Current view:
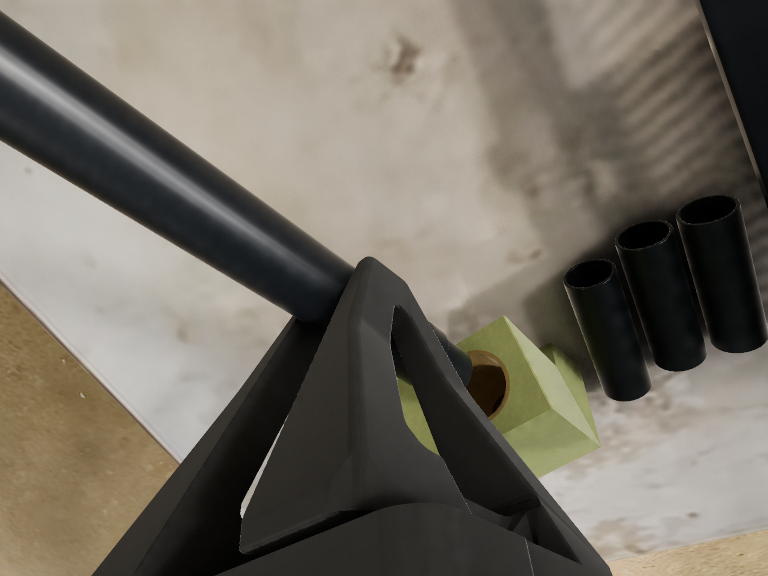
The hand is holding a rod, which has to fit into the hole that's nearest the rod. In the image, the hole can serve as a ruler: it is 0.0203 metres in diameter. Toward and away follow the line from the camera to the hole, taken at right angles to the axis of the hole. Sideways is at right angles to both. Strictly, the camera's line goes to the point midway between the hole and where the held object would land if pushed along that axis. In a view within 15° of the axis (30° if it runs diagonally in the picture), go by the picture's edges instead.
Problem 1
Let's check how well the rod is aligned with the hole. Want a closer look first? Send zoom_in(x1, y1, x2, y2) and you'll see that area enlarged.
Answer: zoom_in(180, 160, 520, 500)
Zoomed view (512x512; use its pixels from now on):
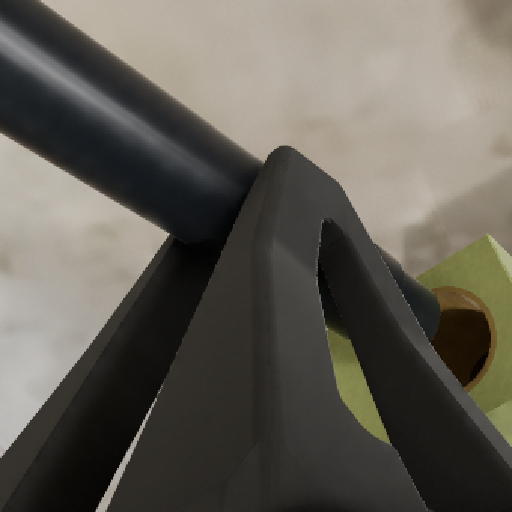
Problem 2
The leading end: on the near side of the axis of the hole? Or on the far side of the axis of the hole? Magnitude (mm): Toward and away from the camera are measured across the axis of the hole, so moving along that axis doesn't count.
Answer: Far side, 4.3 mm
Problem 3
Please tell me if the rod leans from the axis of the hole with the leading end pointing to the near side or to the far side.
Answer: Near side
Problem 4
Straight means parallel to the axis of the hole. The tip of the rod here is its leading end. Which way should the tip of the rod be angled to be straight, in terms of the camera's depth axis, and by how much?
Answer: Away from the camera, 12.4°
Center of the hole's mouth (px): (440, 342)
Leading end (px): (407, 322)
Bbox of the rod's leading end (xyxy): [375, 286, 441, 361]
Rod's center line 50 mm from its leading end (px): (216, 196)
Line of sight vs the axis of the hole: 29.6°
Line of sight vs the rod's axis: 44.5°
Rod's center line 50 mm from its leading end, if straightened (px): (252, 221)
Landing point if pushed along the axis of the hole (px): (423, 333)
